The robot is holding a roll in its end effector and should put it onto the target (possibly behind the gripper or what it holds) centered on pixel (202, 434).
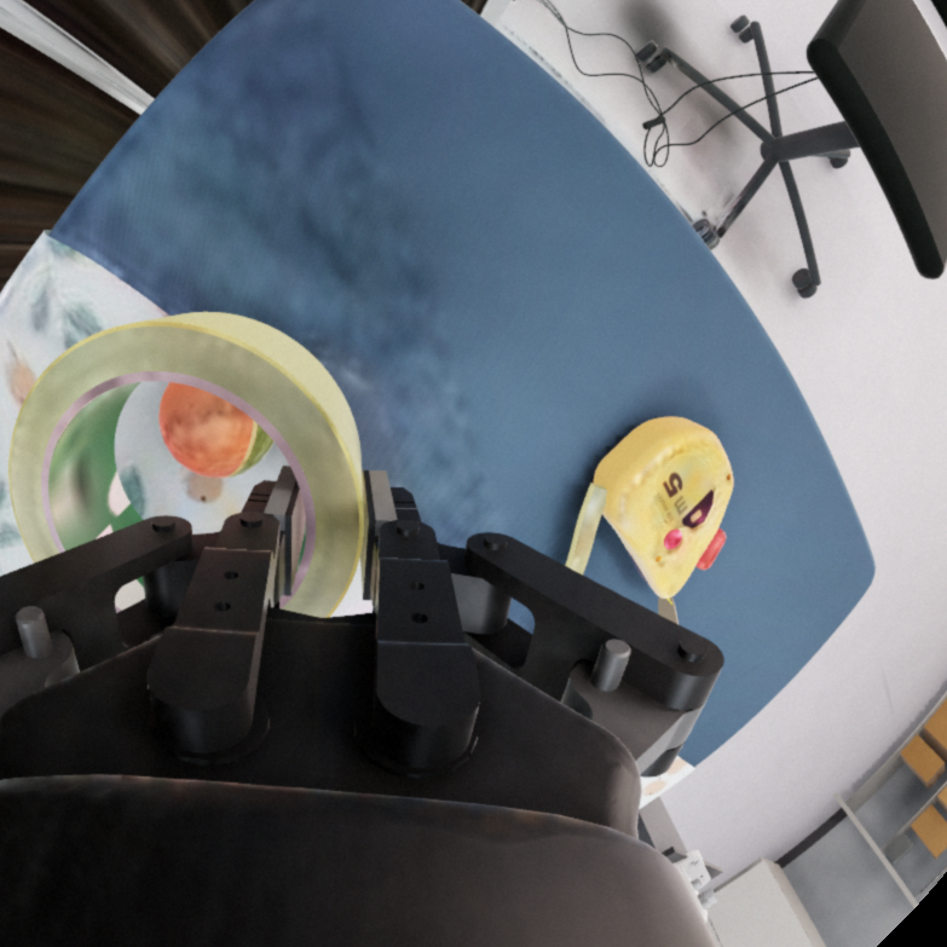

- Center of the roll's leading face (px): [211, 462]
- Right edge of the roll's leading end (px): [361, 465]
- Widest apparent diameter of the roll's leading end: 293 px
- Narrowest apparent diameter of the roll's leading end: 266 px
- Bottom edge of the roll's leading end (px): [223, 590]
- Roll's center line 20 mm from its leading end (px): [195, 483]
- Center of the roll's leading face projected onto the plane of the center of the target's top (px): [218, 453]
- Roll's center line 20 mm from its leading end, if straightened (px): [195, 484]
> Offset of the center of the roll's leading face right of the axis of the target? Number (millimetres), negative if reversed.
5.8
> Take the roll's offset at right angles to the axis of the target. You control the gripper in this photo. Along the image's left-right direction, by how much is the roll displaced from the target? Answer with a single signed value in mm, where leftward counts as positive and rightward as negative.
-5.8 mm
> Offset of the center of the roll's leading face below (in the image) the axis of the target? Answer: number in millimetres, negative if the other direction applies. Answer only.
6.8
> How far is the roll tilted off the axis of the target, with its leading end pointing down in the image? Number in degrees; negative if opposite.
1
